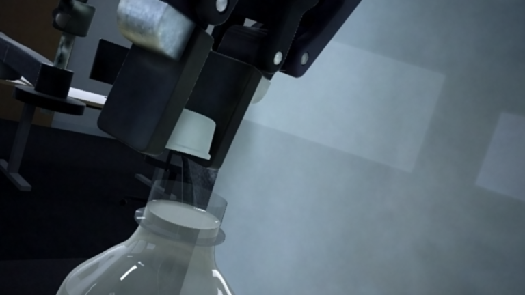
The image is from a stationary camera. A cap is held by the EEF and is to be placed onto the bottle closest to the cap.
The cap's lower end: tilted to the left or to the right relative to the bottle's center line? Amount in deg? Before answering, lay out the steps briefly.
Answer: Lower end at x=165, y=147
10 mm back along its center line: x=174, y=117
If it were straight, that would be at x=174, y=117
The difference has a component of 0.3 px to the left
At about 3.25 px/mm, that's 0.3 / 3.25 = 0.1 mm
Its top leans asin(0.1 / 10) = 1° that way, so its lower end points to the right
Answer: 1° right

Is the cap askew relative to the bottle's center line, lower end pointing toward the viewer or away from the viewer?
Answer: Toward

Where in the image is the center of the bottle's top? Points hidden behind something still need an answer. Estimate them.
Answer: x=184, y=213

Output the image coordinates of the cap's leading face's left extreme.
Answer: x=119, y=134

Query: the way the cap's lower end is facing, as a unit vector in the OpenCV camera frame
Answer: [-0.27, 0.96, -0.07]

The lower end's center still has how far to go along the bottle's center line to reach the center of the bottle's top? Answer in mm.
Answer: 20.0 mm

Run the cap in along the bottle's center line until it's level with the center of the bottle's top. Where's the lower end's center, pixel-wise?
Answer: x=147, y=206

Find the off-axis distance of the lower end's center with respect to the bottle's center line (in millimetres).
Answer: 12.4
